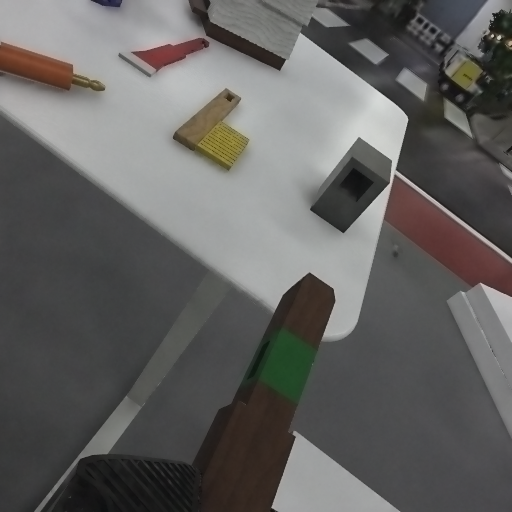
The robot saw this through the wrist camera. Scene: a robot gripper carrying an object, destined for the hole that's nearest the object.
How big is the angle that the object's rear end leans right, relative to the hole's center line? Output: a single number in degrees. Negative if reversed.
-4
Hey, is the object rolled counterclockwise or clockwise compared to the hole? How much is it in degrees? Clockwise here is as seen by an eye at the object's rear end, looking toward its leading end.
Clockwise, 2°
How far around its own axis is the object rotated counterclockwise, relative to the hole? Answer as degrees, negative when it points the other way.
-2
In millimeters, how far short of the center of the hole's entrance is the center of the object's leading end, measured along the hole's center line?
122.1 mm
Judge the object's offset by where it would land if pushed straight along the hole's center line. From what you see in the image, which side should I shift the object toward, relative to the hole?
The right
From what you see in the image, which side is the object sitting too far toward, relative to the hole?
The left
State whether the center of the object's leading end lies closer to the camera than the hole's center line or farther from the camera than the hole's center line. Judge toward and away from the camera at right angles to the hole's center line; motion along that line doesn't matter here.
Closer
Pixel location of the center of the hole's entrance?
(354, 185)
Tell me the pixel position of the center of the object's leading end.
(312, 287)
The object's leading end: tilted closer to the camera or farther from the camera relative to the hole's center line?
Closer
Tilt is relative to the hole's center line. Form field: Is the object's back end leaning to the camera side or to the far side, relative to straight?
The back end leans 14° to the far side.
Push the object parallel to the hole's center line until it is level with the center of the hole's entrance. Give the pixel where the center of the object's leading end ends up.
(347, 177)
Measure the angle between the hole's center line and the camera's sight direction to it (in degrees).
24°
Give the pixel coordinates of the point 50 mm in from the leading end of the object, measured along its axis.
(267, 394)
